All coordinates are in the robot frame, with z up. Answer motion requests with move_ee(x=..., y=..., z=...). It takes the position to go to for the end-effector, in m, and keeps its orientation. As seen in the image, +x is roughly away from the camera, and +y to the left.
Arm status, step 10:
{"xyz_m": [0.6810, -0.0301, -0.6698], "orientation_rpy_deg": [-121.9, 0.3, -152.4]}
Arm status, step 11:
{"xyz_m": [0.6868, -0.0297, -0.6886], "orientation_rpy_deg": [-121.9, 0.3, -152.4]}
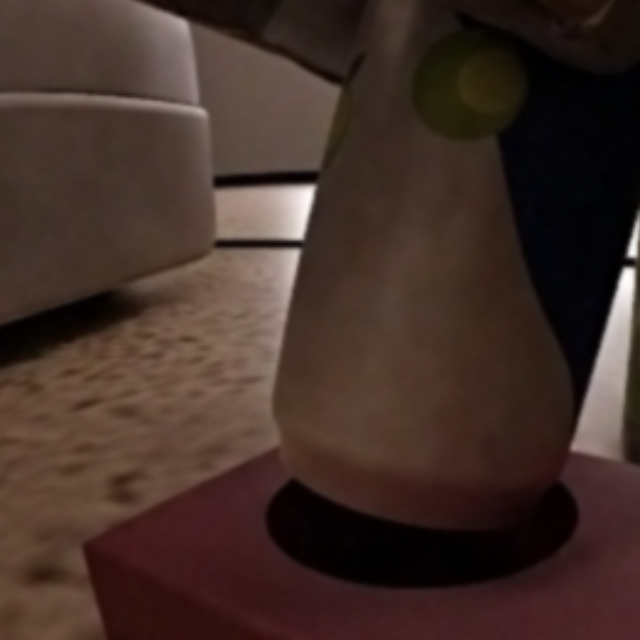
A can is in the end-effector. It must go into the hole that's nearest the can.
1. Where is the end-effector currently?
[0.6868, -0.0297, -0.6886]
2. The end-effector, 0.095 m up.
move_ee(x=0.6868, y=-0.0297, z=-0.5936)
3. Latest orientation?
[-121.9, 0.3, -152.4]
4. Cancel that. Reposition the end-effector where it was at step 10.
move_ee(x=0.6810, y=-0.0301, z=-0.6698)
